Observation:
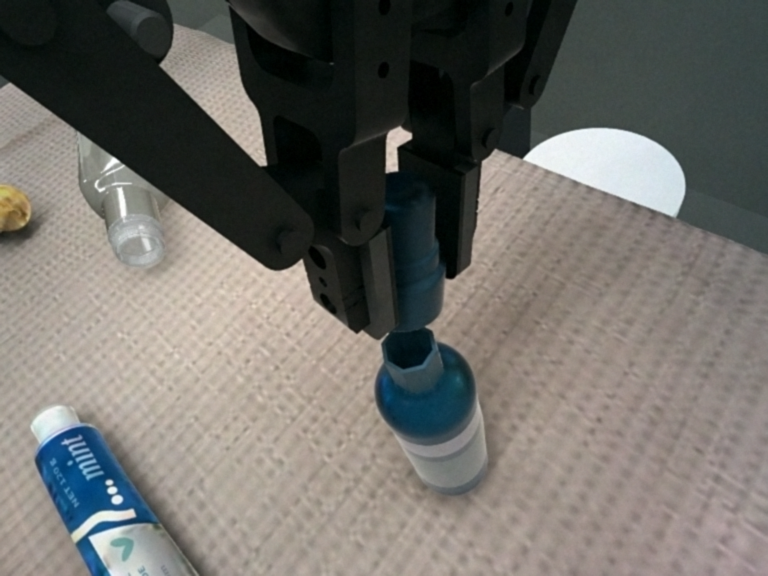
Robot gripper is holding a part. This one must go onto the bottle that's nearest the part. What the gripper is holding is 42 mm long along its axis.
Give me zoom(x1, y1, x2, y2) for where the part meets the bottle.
zoom(250, 80, 580, 410)
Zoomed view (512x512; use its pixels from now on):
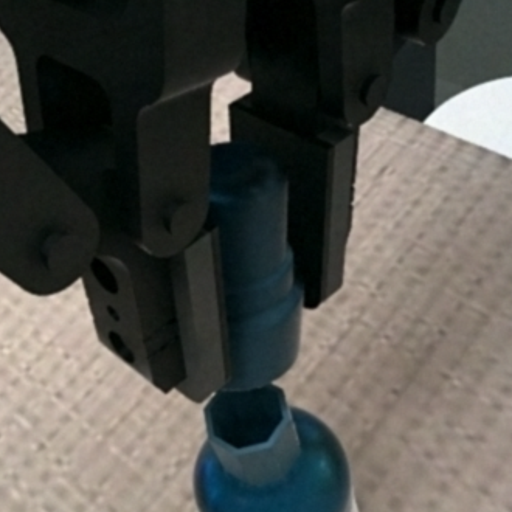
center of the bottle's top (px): (246, 413)
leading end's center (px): (237, 345)
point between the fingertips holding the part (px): (233, 296)
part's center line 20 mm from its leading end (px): (231, 271)
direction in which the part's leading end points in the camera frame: [0.07, 0.69, 0.72]
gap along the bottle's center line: 17.7 mm
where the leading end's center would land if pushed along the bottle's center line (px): (252, 389)
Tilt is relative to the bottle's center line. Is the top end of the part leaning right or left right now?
Right
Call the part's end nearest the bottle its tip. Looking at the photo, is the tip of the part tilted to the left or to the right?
To the left.
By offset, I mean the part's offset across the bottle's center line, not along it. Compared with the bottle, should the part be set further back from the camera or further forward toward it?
Further forward
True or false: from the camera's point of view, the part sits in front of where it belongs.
False
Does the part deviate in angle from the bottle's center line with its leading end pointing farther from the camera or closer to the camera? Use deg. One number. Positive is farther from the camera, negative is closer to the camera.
-6.6
